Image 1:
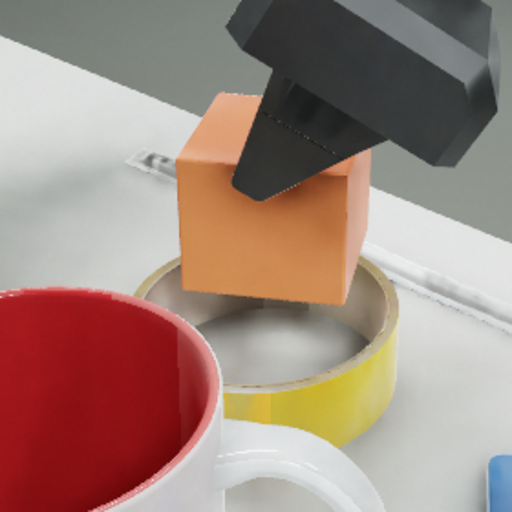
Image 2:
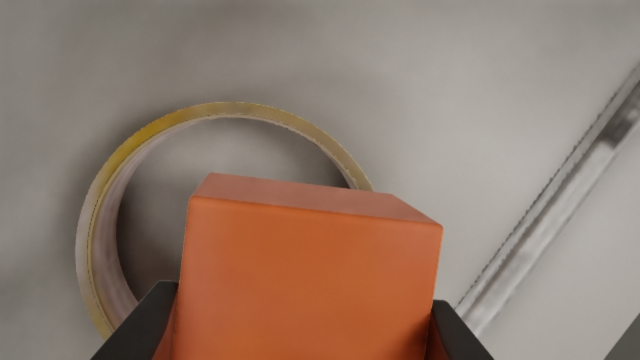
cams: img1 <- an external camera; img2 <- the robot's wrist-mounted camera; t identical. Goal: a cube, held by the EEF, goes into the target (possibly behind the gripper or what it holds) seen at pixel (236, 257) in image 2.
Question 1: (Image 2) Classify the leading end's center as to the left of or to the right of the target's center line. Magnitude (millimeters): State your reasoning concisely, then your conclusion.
Leading end at (290, 278), target at (236, 257)
Gap along the axis ≈ 9.9 mm
Pushed straight in, it lands at (289, 268)
Its miss has a component of 53.0 px right
Scale that way ≈ 3.54 px/mm
Offset = 53.0 / 3.54 = 15.0 mm
Final answer: 15.0 mm right
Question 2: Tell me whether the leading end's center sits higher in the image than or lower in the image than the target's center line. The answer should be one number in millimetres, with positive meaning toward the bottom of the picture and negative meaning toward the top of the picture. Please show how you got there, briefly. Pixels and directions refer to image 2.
Leading end at (290, 278), target at (236, 257)
Gap along the axis ≈ 9.9 mm
Pushed straight in, it lands at (289, 268)
Its miss has a component of 12.3 px toward the bottom of the picture
Scale that way ≈ 3.45 px/mm
Offset = 12.3 / 3.45 = 3.6 mm
Final answer: 3.6
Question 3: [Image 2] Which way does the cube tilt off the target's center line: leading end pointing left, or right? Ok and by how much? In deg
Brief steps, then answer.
Leading end at (290, 278)
30 mm back along its center line: (297, 313)
If it were straight, that would be at (295, 313)
The difference has a component of 2.0 px right
At about 4.47 px/mm, that's 2.0 / 4.47 = 0.4 mm
Its back end leans asin(0.4 / 30) = 1° that way, so its leading end points left
Final answer: 1° left
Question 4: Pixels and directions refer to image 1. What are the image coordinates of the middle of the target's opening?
(265, 307)
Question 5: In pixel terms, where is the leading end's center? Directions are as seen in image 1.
(279, 258)
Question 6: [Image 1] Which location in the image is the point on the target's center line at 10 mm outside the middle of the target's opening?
(264, 282)
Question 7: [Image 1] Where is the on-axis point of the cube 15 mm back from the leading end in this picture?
(279, 219)
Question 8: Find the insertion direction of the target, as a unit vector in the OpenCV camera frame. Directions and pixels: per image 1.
[-0.09, 0.87, 0.48]
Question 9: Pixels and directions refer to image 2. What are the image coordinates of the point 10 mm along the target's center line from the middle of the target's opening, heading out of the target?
(234, 266)
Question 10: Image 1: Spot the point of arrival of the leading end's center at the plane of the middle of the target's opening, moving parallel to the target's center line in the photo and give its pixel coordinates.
(280, 282)
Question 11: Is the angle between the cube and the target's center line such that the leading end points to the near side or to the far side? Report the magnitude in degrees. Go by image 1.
1° to the near side
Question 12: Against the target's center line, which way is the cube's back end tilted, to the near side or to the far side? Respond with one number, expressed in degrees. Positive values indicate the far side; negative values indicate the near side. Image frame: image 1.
1
